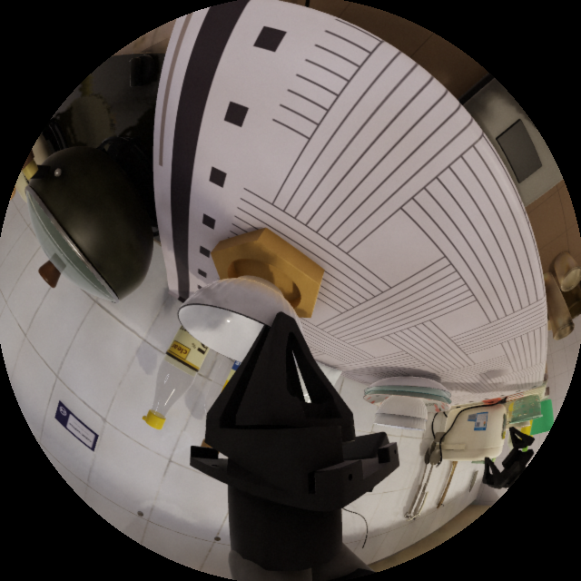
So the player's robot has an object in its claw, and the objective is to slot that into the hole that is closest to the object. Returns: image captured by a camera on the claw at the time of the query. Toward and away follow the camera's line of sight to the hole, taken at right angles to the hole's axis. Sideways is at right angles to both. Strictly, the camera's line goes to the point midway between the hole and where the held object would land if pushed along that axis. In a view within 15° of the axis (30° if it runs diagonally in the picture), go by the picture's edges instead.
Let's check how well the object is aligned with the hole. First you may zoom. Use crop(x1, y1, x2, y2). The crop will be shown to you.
crop(190, 240, 340, 390)
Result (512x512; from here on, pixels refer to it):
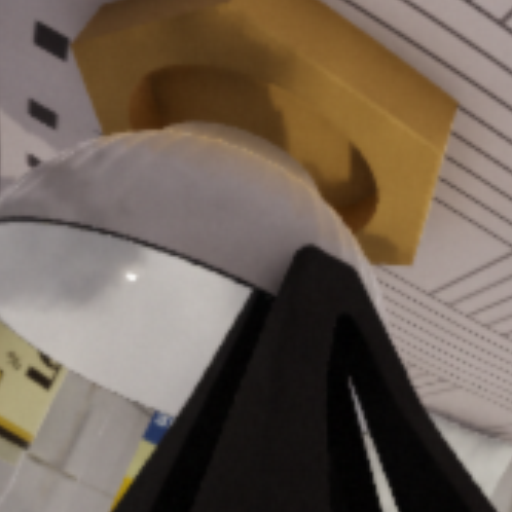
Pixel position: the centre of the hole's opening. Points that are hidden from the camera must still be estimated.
x=247, y=163
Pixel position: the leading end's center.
x=230, y=186
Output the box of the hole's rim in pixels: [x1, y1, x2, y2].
[128, 64, 378, 240]
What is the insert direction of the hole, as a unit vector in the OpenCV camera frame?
[0.33, -0.78, 0.54]
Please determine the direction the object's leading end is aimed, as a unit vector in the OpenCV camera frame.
[0.22, -0.76, 0.60]
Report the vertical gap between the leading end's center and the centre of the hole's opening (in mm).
12.5 mm
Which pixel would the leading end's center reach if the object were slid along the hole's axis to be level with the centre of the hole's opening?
x=247, y=153
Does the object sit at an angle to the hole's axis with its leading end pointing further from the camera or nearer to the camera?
Further
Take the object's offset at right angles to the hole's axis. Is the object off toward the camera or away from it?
toward
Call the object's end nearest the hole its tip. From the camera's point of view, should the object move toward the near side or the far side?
Toward the far side.
